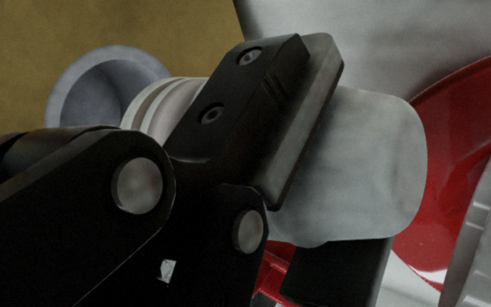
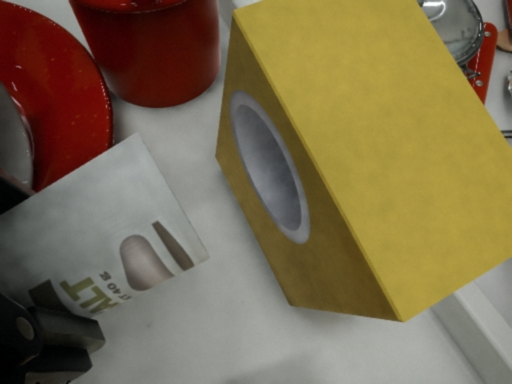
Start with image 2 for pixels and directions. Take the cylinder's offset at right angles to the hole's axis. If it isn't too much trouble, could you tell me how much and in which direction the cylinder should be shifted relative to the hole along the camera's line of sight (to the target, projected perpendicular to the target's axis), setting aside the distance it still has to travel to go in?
2.2 mm away from the camera
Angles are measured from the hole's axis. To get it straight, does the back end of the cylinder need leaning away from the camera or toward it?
Toward the camera
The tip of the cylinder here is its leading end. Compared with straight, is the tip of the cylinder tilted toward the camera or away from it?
The tip is tilted 3° toward the camera.
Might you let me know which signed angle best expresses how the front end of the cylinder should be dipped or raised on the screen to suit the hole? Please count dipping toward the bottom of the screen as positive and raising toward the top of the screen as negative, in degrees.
+5°
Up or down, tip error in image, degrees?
Up 5°
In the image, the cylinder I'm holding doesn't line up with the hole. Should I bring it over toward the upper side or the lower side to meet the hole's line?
lower
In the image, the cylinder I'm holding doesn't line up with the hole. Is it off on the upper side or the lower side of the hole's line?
upper
